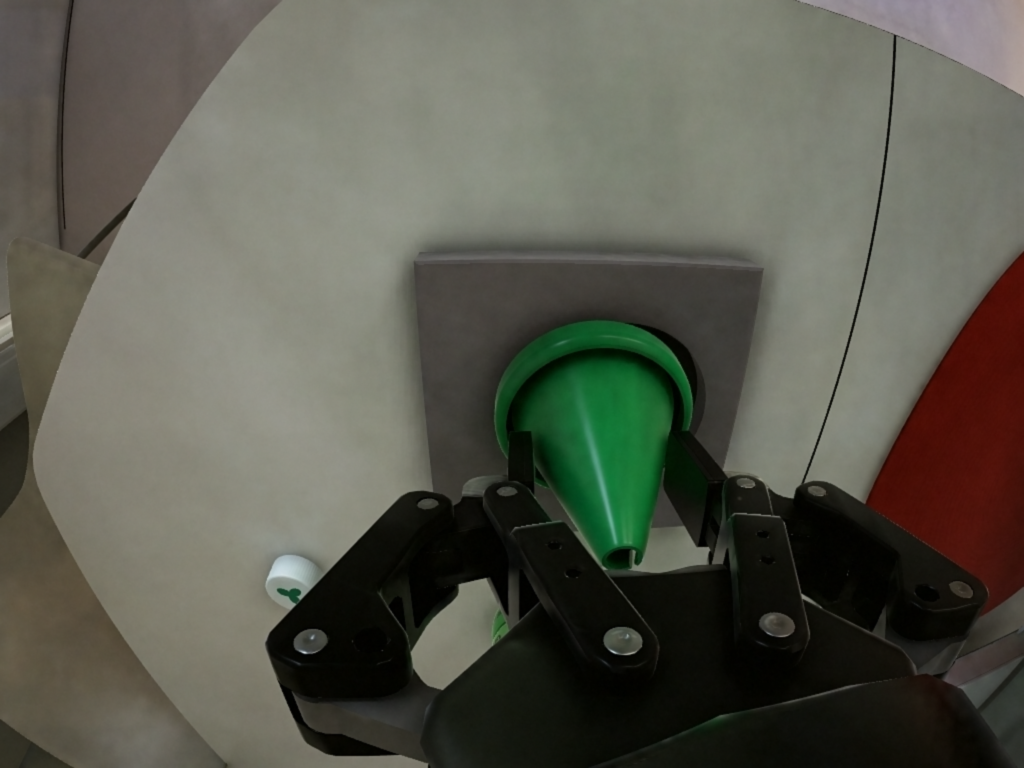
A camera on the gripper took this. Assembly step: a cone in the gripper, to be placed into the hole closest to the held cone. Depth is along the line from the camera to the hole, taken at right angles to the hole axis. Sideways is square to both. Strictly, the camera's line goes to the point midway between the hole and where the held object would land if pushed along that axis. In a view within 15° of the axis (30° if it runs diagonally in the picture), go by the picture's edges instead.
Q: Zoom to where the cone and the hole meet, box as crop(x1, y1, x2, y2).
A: crop(400, 220, 800, 620)
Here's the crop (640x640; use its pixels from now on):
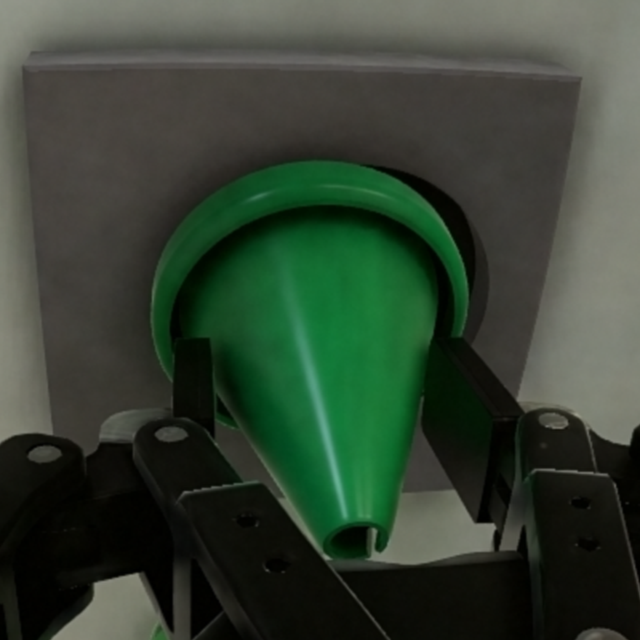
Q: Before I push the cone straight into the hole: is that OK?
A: No. Tilt the cone's back end 3 deg right and 5 deg towards the camera, pivoting on its leading end. Move the cone 8 mm right and 9 mm away from the camera. Then slide it straight in.
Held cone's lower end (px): (308, 300)
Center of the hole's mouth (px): (346, 306)
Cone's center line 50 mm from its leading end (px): (340, 462)
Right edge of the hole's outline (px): (487, 258)
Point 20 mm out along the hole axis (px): (363, 352)
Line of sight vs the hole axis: 32 deg
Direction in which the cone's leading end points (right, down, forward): [0.00, -0.55, 0.84]
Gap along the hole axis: 7 mm
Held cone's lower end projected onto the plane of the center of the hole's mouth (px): (304, 285)
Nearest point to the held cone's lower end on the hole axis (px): (352, 320)
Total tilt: 6 deg
